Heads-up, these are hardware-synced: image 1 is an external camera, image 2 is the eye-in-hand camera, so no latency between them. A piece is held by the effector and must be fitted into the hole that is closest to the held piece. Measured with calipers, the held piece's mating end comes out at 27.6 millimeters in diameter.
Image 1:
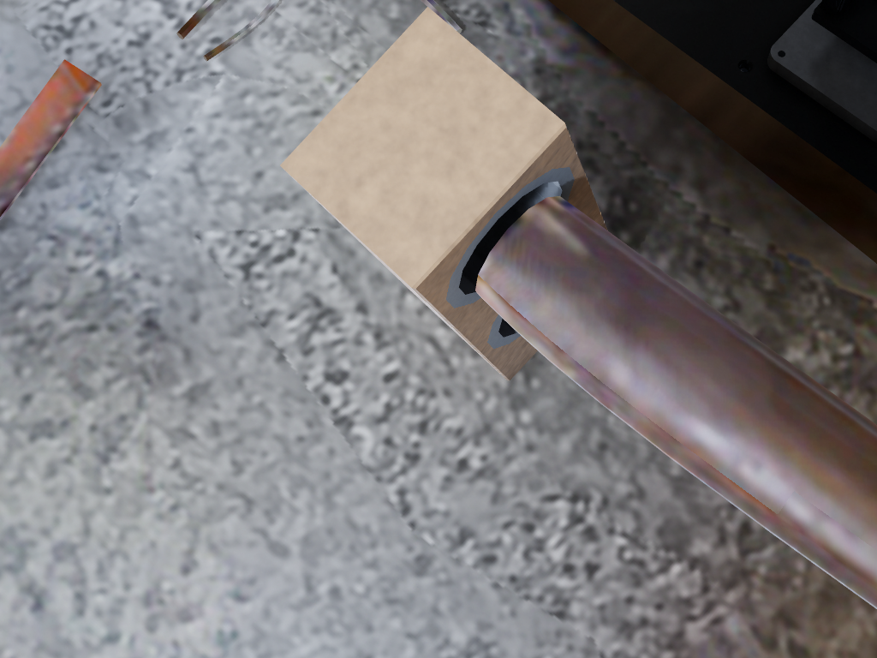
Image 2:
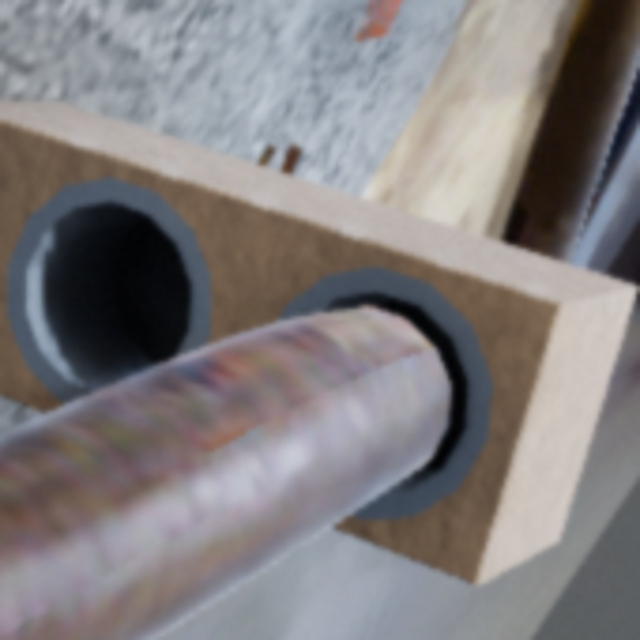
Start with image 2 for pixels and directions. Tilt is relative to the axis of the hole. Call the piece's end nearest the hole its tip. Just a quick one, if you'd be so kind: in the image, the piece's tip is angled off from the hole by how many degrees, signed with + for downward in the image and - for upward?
-4°

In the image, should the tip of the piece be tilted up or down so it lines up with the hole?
down
